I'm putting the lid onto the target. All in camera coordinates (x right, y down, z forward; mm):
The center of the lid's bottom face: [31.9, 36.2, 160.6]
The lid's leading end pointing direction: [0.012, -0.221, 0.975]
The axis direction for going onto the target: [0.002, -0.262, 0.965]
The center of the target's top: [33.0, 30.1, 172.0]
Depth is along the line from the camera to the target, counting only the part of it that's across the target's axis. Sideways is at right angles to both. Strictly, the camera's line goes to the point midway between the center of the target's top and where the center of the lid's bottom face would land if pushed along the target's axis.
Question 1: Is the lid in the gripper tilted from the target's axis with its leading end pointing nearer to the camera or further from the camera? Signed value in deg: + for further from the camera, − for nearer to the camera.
+2

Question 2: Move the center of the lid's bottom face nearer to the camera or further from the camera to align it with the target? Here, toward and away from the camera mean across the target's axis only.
nearer

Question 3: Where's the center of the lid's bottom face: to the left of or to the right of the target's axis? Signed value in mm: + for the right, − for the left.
-2.1
